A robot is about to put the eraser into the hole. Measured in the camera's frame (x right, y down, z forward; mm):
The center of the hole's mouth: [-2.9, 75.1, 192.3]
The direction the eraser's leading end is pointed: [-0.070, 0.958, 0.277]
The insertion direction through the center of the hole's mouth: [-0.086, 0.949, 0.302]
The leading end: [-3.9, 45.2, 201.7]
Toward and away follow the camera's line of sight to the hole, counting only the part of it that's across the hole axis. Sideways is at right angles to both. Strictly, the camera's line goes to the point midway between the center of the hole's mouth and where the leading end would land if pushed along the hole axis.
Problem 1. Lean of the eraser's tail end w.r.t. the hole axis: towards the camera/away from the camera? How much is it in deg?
away, 1 degree
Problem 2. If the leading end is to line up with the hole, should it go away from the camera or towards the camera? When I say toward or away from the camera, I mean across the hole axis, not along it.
towards
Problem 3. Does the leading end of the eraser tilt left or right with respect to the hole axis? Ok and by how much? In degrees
right, 1 degree
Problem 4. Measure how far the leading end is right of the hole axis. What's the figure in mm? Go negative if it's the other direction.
-3.9
